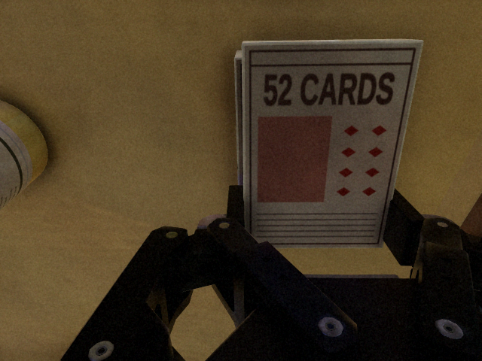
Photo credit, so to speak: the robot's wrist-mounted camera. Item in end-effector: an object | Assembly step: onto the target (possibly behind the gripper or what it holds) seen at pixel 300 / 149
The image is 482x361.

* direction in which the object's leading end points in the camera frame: [0.01, -0.41, 0.91]
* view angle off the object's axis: 21.6°
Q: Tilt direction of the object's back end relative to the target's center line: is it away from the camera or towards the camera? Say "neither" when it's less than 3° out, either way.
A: towards
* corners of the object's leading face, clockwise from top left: (241, 41), (403, 38), (370, 227), (244, 228)
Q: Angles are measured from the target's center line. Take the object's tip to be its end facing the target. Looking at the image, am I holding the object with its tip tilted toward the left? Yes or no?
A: Yes
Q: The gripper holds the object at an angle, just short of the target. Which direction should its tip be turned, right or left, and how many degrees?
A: Right, 4.1 degrees
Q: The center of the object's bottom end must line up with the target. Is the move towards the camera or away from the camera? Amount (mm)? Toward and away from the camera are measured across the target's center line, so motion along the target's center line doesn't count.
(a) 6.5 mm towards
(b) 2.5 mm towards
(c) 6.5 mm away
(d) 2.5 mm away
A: c
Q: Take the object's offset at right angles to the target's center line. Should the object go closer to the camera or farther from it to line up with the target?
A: Farther
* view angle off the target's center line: 26.8°
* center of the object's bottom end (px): (313, 145)
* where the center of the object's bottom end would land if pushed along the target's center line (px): (310, 134)
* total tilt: 7.1°
